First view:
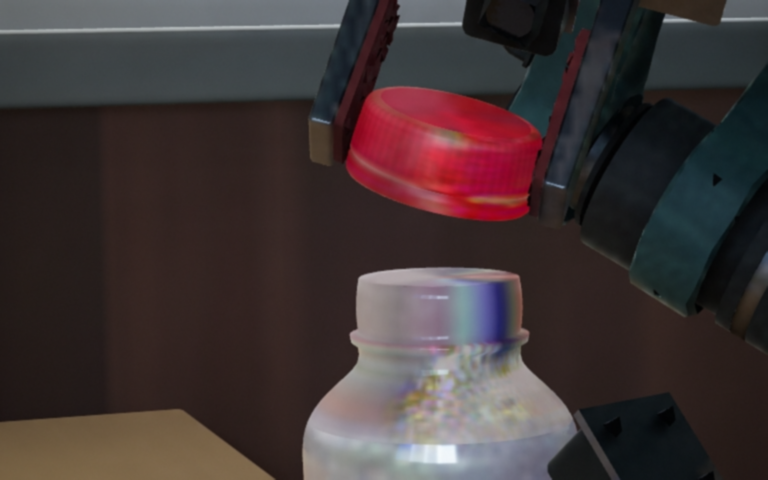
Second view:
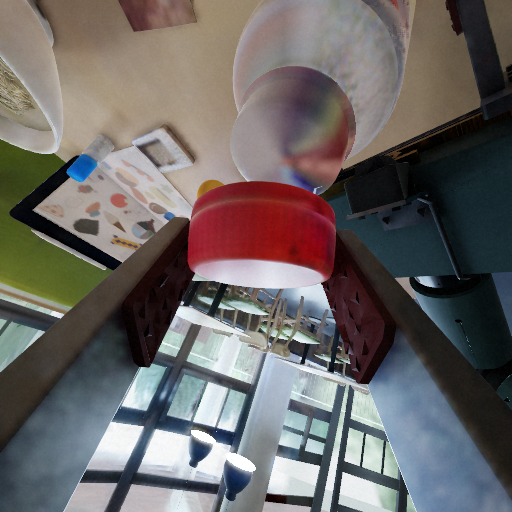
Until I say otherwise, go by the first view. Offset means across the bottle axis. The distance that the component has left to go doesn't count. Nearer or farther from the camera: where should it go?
farther

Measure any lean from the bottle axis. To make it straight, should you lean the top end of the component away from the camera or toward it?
away

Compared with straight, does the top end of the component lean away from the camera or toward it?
toward

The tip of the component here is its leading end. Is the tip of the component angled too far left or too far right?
Too far left

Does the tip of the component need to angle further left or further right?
Further right
